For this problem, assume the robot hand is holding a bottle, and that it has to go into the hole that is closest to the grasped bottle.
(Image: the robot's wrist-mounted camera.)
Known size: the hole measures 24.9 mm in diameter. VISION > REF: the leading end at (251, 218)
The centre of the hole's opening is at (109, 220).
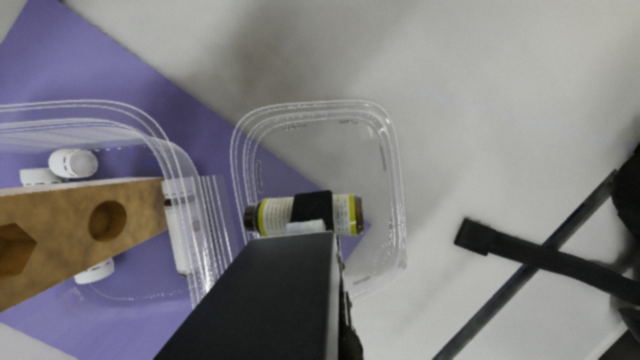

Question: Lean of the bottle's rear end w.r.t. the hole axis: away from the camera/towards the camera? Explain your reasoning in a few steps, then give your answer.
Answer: If it were straight, the bottle would be seen about 77° from end-on
It's seen about 61° from end-on
Its rear end leans 77 - 61 = 16° towards the camera, so its leading end points away from the camera
Final answer: Towards
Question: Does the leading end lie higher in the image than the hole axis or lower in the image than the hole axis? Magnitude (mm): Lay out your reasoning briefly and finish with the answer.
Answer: Leading end at (251, 218), hole at (109, 220)
Gap along the axis ≈ 84.1 mm
Pushed straight in, it lands at (109, 220)
Its miss has a component of 0.7 px up in the image
Scale that way ≈ 1.71 px/mm
Offset = 0.7 / 1.71 = 0.4 mm
Final answer: 0.4 mm higher
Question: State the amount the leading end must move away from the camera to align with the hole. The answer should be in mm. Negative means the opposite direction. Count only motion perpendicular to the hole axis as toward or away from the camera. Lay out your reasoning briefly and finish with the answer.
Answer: Leading end at (251, 218), hole at (109, 220)
Gap along the axis ≈ 84.1 mm
Pushed straight in, it lands at (109, 220)
Its miss has a component of 0.1 px towards the camera
Scale that way ≈ 1.52 px/mm
Offset = 0.1 / 1.52 = 0.1 mm
Final answer: 0.1
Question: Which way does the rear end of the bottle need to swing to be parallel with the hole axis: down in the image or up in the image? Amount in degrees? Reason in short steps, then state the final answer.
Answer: Leading end at (251, 218)
50 mm back along its center line: (328, 215)
If it were straight, that would be at (328, 217)
The difference has a component of 1.6 px up in the image
At about 1.61 px/mm, that's 1.6 / 1.61 = 1.0 mm
Its rear end leans asin(1.0 / 50) = 1° that way, so its leading end points down in the image
Final answer: 1° down
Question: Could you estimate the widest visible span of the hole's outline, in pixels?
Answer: 45
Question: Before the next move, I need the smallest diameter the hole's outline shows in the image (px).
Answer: 36
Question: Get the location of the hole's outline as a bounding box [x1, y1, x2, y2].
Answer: [87, 200, 126, 242]
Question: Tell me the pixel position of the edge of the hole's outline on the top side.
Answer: (112, 200)
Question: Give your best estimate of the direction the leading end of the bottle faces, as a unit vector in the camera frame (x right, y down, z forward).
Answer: [-0.98, 0.07, 0.18]
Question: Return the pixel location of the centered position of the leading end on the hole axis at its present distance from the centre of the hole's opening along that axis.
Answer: (251, 218)
